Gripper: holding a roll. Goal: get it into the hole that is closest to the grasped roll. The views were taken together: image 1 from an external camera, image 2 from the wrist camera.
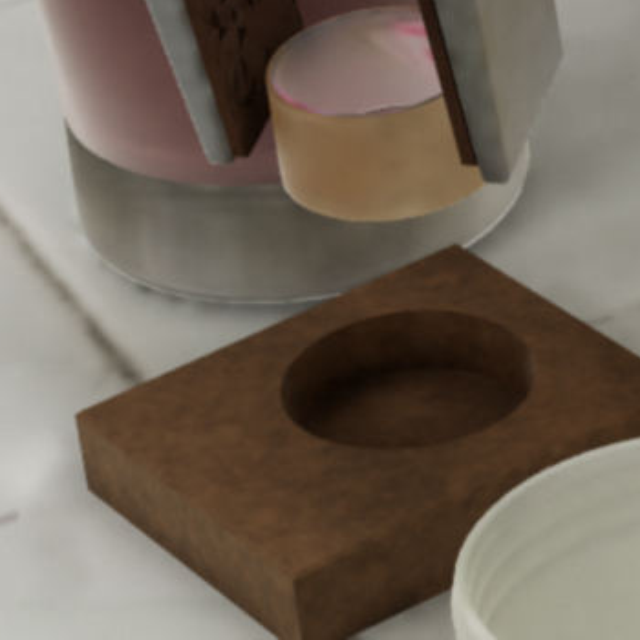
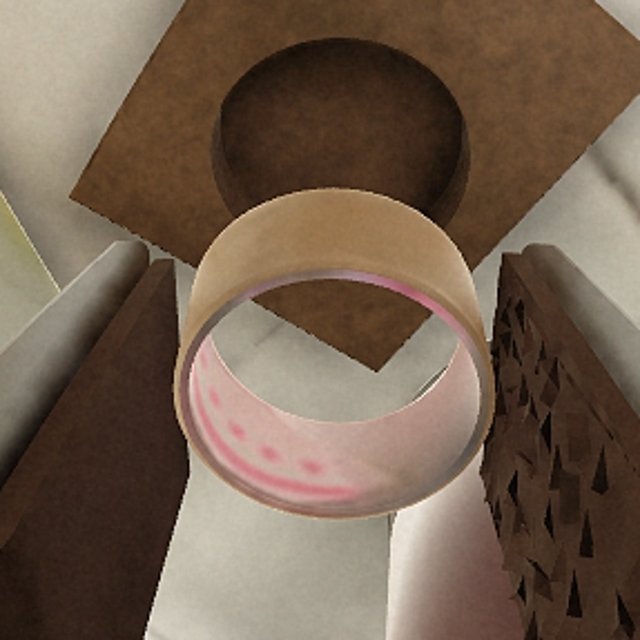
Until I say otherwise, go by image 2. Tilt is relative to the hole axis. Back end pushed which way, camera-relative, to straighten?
Away from the camera.

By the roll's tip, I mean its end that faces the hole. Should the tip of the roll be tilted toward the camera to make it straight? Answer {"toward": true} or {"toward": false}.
{"toward": true}

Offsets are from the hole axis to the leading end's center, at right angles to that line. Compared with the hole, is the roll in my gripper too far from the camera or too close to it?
It's too far from the camera.

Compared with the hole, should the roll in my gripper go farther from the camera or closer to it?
It should go closer to the camera.
